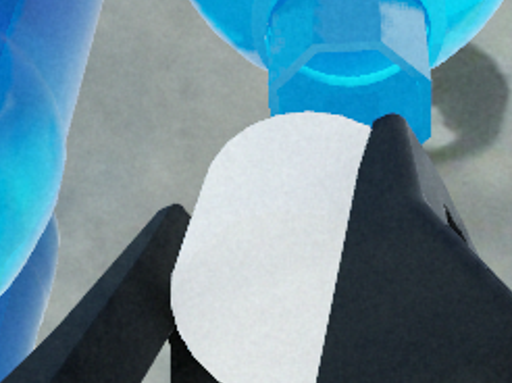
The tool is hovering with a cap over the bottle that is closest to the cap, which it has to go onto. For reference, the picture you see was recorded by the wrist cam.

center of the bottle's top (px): (350, 112)
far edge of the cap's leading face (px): (313, 310)
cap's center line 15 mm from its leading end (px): (302, 273)
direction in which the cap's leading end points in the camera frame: [0.06, -0.49, 0.87]
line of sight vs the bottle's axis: 34.2 degrees
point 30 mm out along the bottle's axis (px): (353, 243)
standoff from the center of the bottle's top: 22 mm
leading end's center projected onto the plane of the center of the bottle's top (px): (315, 124)
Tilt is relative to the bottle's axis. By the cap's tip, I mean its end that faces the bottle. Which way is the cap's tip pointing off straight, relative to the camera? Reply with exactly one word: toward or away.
away
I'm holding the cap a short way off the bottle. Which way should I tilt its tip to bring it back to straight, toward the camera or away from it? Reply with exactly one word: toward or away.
toward
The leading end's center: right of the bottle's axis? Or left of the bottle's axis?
left
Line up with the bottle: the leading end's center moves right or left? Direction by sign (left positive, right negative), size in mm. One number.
-5
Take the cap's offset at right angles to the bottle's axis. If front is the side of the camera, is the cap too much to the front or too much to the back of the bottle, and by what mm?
Too much to the back, 2 mm.
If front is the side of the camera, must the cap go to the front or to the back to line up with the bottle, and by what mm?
To the front, 2 mm.
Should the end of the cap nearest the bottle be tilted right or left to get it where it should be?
left
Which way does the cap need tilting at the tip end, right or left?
Left
